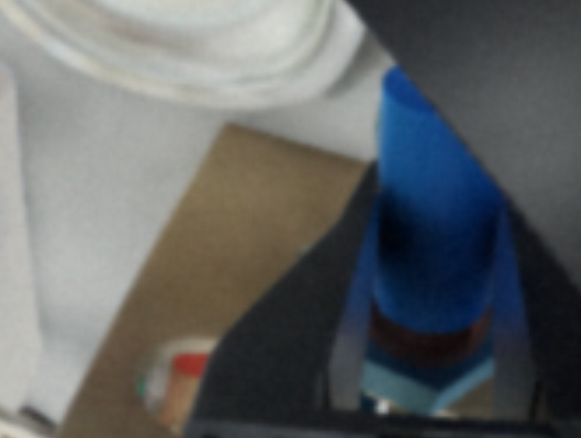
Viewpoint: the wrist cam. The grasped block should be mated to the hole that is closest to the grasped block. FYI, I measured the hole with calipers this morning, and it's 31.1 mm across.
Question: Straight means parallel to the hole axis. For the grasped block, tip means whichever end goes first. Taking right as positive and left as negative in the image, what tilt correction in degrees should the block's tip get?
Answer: -13°
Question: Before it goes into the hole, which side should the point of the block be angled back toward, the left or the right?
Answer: It should be angled back toward the left.
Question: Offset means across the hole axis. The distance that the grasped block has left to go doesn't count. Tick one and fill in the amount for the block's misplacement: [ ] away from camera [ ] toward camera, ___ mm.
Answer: Toward camera, 2 mm
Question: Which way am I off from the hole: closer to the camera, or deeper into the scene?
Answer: Closer to the camera.
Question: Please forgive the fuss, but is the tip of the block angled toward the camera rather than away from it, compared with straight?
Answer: Yes
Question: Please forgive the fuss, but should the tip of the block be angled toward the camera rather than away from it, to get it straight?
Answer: No
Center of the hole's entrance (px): [424, 305]
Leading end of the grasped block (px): [431, 294]
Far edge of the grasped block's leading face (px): [448, 261]
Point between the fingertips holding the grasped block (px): [444, 185]
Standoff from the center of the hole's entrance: 0.9 cm
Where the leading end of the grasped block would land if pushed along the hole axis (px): [425, 311]
